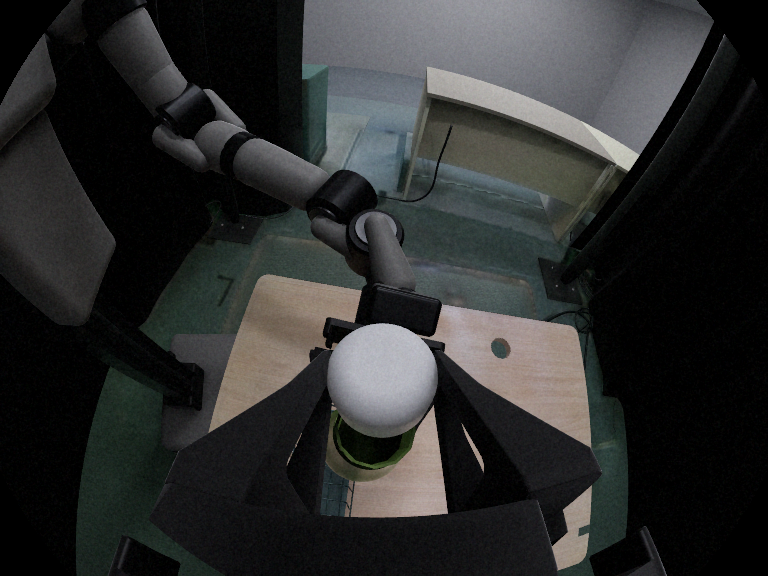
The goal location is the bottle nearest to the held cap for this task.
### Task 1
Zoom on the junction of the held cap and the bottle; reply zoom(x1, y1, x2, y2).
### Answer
zoom(290, 260, 510, 480)
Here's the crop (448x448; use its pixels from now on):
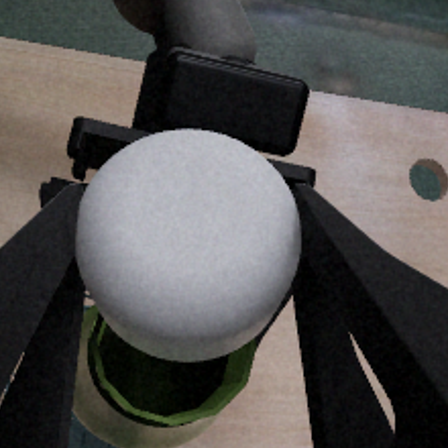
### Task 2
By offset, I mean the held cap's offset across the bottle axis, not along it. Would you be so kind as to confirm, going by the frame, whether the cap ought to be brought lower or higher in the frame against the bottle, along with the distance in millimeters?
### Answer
Lower, 16.8 mm
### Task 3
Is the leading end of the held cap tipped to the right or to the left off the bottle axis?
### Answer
right
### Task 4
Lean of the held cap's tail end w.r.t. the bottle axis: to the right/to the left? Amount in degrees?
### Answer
7 deg left
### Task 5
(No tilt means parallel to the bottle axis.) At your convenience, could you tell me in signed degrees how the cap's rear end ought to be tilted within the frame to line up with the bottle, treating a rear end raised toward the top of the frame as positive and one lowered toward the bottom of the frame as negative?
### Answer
-5°
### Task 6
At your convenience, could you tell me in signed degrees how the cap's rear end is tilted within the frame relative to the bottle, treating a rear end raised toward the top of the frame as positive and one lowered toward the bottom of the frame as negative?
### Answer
+5°
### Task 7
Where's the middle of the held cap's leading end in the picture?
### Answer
[187, 265]
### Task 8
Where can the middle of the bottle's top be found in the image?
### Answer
[174, 344]
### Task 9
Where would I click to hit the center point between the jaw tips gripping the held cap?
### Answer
[188, 209]
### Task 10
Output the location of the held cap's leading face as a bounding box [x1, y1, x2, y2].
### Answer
[88, 177, 285, 362]
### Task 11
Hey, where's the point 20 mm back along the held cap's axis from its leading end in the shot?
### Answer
[189, 233]
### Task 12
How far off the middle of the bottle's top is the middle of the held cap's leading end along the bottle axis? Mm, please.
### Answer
Unclear from nearly end-on: probably 5 to 20 mm. A side view would settle it.
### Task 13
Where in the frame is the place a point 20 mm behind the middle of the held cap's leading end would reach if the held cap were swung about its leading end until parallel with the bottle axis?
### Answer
[201, 241]
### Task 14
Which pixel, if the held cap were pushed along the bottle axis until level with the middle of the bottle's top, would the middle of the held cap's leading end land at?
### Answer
[182, 273]
